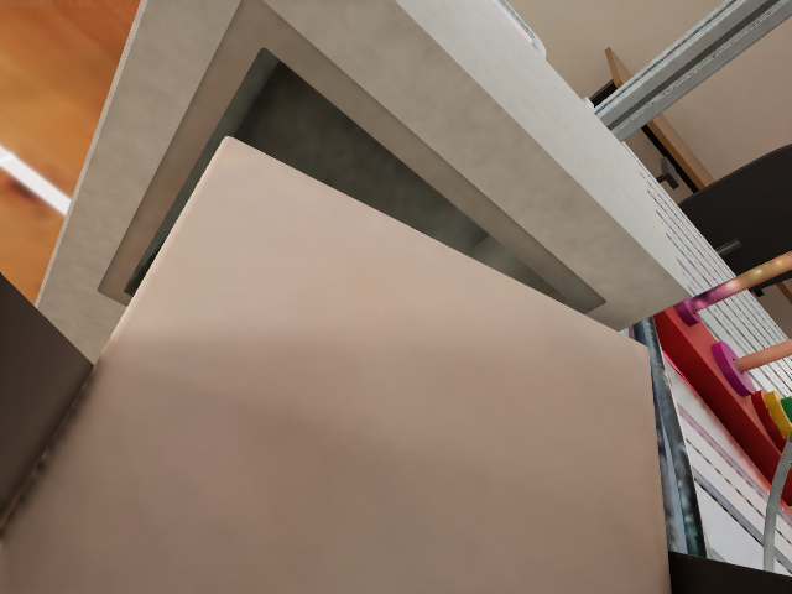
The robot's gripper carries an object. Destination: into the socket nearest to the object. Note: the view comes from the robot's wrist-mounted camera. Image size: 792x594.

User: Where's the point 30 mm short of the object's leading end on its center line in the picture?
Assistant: (318, 534)
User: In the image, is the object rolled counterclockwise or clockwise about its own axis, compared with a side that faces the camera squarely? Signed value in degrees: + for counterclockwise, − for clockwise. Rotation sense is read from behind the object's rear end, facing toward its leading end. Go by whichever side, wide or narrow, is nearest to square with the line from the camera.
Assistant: -18.6
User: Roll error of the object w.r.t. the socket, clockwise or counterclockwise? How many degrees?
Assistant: Counterclockwise, 9.6 degrees
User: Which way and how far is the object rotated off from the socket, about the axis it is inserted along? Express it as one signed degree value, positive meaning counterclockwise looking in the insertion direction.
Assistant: +9.6°
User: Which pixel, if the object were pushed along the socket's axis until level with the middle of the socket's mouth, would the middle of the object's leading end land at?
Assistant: (377, 294)
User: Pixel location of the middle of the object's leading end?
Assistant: (367, 338)
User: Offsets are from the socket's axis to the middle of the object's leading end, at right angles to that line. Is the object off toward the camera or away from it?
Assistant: toward
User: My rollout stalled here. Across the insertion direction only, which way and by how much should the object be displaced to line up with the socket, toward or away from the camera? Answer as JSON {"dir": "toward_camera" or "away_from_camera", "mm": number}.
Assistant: {"dir": "away_from_camera", "mm": 4.1}
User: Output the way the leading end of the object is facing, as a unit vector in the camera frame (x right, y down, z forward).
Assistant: [0.19, -0.84, 0.51]
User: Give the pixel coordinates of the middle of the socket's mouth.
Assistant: (327, 295)
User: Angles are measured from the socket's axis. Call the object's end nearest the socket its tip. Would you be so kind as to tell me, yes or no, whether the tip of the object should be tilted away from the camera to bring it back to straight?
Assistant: Yes
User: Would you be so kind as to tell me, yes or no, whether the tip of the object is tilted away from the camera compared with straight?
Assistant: No
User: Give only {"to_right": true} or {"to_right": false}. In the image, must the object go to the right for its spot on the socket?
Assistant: {"to_right": false}
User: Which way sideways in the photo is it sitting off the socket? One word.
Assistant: right
